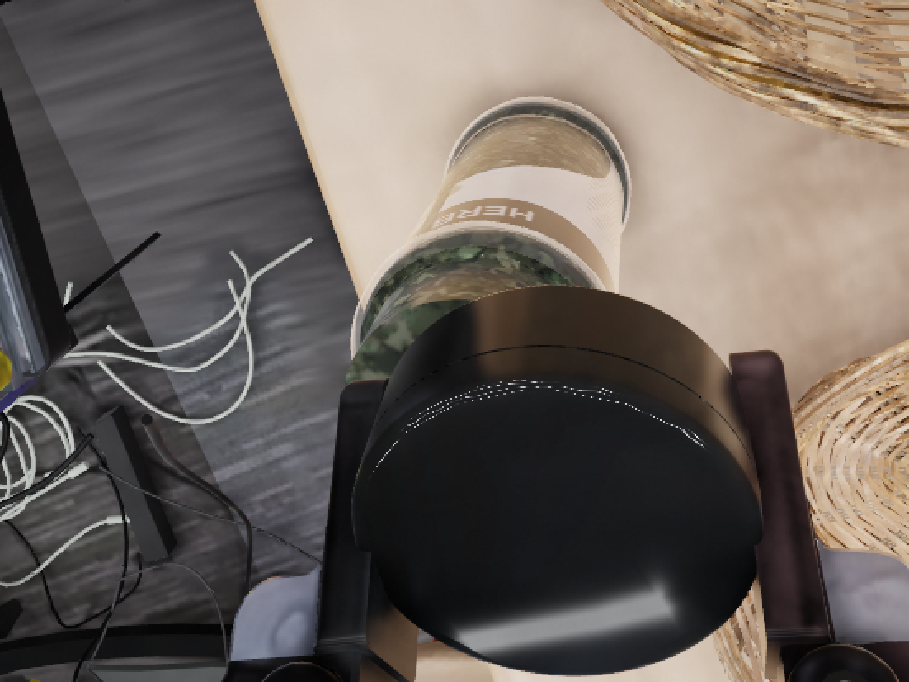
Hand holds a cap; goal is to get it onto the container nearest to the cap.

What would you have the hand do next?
Tilt the cap's back end 7° nearer to the camera, pivoting on its leading end. Move the cap 14.3 mm to the left and 12.5 mm further from the camera. Then guide it straight on.
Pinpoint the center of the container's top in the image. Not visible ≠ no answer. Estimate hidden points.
[468, 416]
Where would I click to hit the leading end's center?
[562, 441]
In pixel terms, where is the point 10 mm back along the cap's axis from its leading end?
[557, 491]
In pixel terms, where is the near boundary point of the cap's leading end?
[603, 288]
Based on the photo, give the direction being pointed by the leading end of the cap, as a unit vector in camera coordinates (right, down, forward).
[0.12, -0.54, 0.83]
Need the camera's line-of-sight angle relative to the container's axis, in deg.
32°
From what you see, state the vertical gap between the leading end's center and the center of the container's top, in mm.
20.6 mm
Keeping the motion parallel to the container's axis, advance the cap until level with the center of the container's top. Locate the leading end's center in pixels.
[571, 369]
